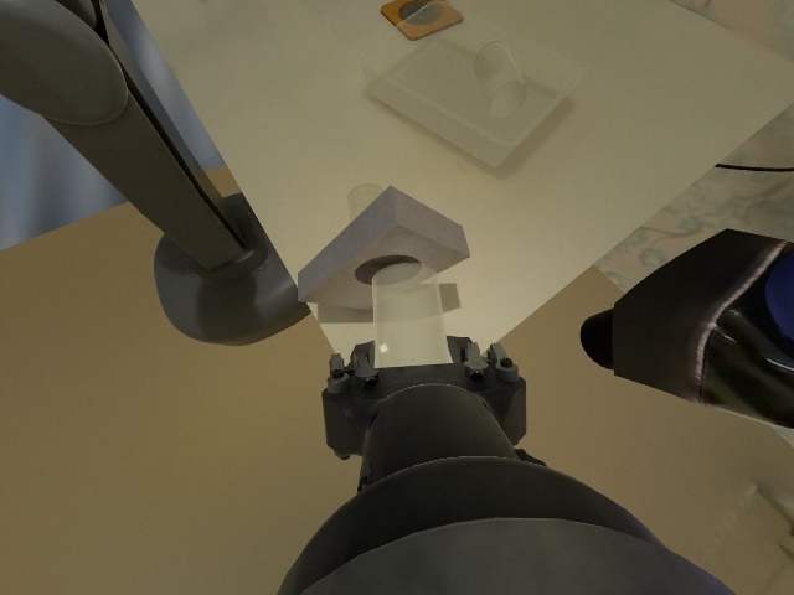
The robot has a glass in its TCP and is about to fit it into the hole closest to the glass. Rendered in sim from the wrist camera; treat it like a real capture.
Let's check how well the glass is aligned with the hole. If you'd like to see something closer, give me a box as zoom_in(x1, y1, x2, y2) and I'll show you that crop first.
zoom_in(330, 230, 490, 390)
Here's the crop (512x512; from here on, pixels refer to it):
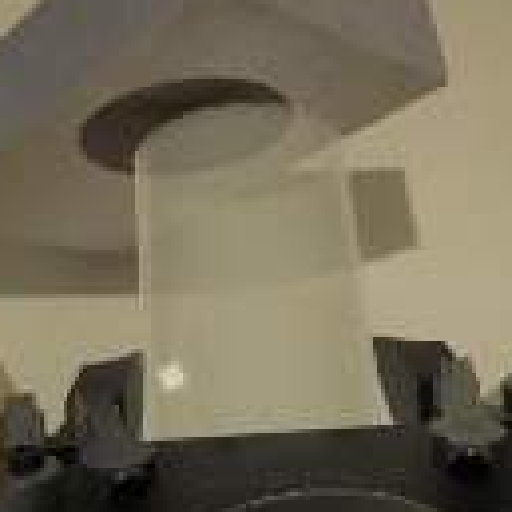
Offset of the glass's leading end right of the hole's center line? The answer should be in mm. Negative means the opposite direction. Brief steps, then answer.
Leading end at (239, 157), hole at (186, 132)
Gap along the axis ≈ 12.2 mm
Pushed straight in, it lands at (232, 120)
Its miss has a component of 47.4 px right
Scale that way ≈ 3.25 px/mm
Offset = 47.4 / 3.25 = 14.6 mm
Answer: 14.6
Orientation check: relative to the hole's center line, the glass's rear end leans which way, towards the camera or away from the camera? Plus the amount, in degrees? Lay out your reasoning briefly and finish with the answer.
If it were straight, the glass would be seen about 67° from end-on
It's seen about 63° from end-on
Its rear end leans 67 - 63 = 4° towards the camera, so its leading end points away from the camera
Answer: Towards, 4°
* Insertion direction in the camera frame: [-0.15, -0.93, 0.33]
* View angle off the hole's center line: 65°
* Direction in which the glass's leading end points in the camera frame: [-0.07, -0.92, 0.39]
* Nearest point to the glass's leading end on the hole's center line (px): (192, 168)
